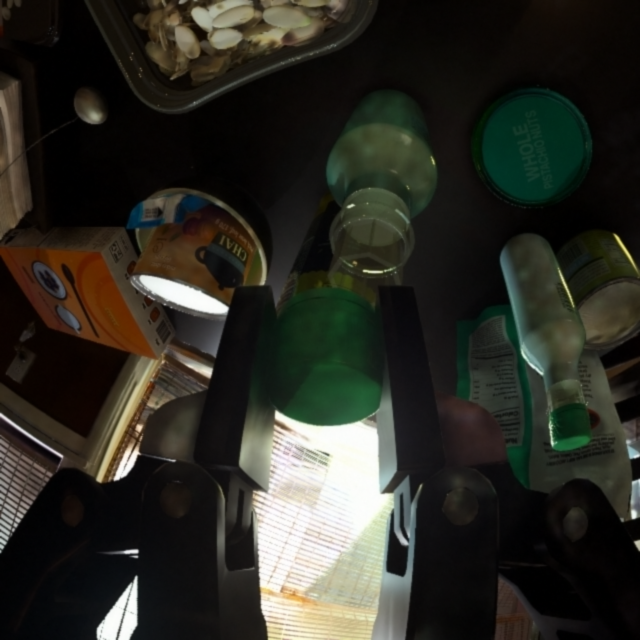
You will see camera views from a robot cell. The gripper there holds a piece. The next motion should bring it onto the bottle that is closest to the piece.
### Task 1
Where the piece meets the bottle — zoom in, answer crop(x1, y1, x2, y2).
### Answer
crop(230, 190, 470, 430)
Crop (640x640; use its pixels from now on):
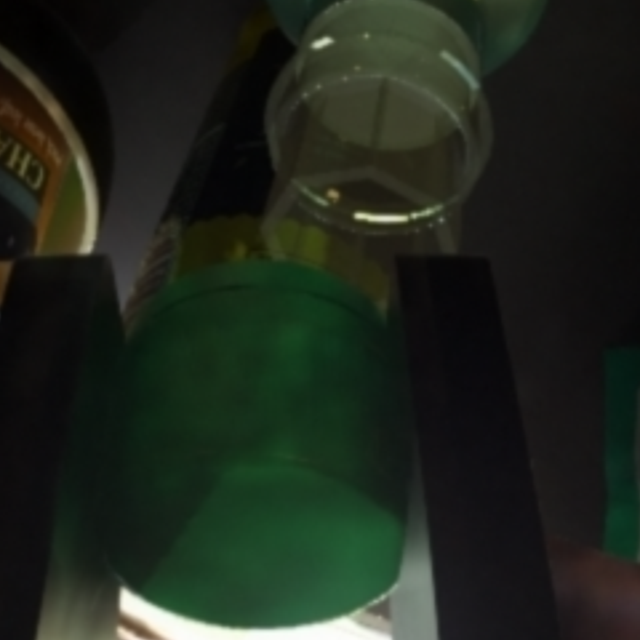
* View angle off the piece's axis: 44.2°
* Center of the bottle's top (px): [359, 245]
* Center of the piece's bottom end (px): [261, 369]
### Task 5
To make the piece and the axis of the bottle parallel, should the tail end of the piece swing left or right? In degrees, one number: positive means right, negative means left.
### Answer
-8.8
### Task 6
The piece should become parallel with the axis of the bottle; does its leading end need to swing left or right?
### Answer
Right
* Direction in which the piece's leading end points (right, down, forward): [0.05, -0.68, 0.73]
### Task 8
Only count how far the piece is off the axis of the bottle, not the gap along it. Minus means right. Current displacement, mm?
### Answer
6.5 mm
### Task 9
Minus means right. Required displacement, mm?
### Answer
-6.5 mm
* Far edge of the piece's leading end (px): [248, 458]
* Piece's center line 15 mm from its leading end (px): [255, 506]
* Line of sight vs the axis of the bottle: 43.3°
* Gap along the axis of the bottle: 17.3 mm
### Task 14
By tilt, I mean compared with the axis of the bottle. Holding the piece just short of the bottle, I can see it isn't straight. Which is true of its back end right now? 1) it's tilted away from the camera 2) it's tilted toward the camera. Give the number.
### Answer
2
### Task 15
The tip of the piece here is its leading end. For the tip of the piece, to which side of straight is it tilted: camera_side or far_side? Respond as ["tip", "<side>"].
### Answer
["tip", "far_side"]
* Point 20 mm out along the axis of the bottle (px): [330, 404]
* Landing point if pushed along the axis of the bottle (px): [294, 237]
